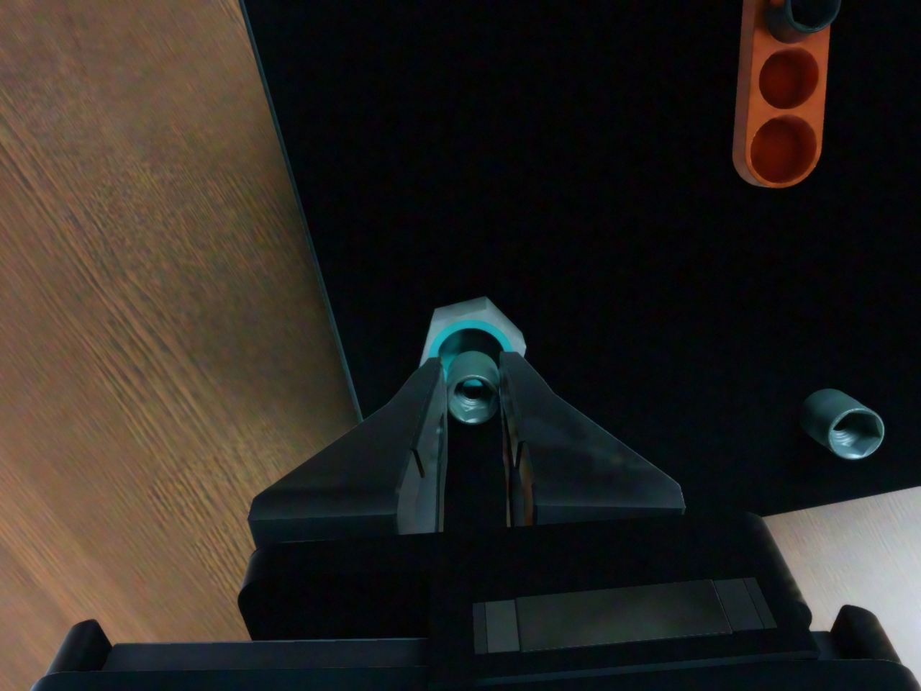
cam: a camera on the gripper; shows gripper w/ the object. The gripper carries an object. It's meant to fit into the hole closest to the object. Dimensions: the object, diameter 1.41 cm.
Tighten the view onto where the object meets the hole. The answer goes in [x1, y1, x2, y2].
[370, 280, 550, 460]
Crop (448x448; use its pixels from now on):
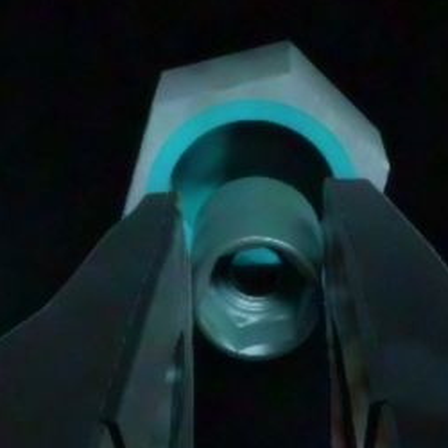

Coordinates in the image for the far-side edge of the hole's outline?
(250, 287)

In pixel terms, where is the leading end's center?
(256, 236)

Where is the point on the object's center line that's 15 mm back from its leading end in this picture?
(256, 286)

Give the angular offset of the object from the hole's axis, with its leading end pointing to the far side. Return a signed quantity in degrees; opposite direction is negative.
-3

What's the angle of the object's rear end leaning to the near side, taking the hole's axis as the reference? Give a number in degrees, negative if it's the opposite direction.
-3

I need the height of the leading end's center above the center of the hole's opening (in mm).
1 mm

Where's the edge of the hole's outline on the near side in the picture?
(254, 119)

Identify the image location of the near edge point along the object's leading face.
(257, 175)

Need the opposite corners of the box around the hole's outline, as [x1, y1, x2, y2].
[165, 119, 339, 287]

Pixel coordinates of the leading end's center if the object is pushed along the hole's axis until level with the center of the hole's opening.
(256, 232)

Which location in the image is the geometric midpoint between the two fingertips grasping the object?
(256, 244)

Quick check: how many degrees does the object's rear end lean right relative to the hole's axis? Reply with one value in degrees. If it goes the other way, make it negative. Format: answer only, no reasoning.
1

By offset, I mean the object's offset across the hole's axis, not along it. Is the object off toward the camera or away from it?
away

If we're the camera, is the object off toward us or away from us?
away from us

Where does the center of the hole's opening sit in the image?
(252, 204)

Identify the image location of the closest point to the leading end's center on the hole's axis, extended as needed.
(252, 208)
